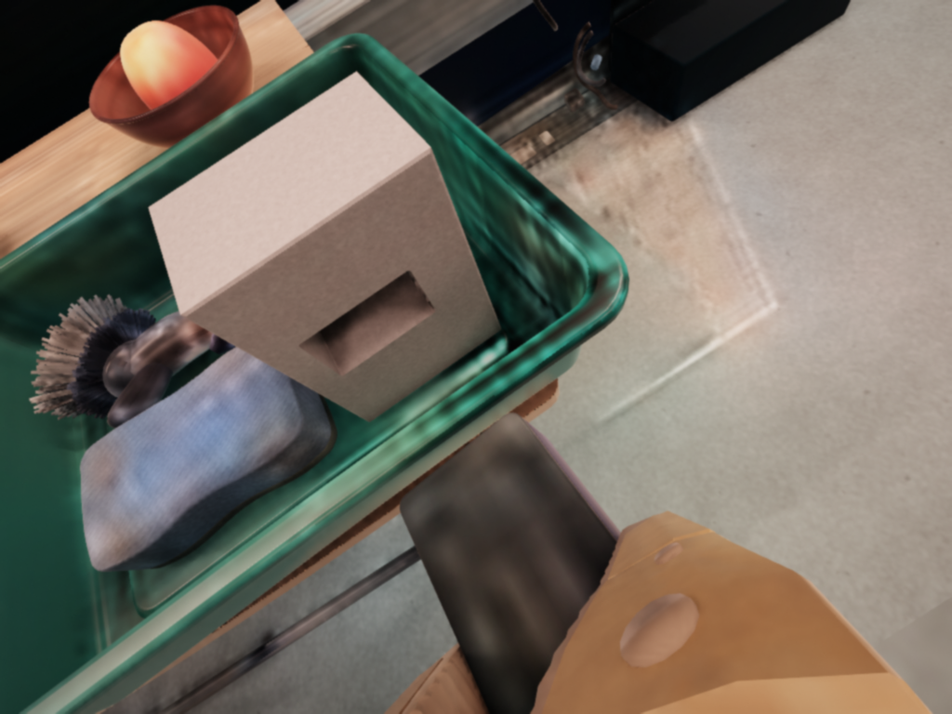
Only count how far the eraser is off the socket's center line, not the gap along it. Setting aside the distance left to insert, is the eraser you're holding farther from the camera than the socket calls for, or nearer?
Farther
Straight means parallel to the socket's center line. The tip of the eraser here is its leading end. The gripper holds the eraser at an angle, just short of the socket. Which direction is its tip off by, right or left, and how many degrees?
Right, 2 degrees
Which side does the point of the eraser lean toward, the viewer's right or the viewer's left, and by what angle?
The viewer's right, 2°
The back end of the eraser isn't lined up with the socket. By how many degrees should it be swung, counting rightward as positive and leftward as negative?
+2°
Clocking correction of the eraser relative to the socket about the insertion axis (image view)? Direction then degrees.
CW 9 deg
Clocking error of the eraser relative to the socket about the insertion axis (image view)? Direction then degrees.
CCW 9 deg
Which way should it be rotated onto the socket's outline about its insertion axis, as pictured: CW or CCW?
CW
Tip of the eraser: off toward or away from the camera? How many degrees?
Away, 7°
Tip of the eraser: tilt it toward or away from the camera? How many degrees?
Toward, 7°
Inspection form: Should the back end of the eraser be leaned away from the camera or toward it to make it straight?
The back end should be leaned 7° away from the camera.
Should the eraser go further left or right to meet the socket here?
left
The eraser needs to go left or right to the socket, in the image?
Left
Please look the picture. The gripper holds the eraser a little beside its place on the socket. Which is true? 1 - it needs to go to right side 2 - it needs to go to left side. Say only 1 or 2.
2
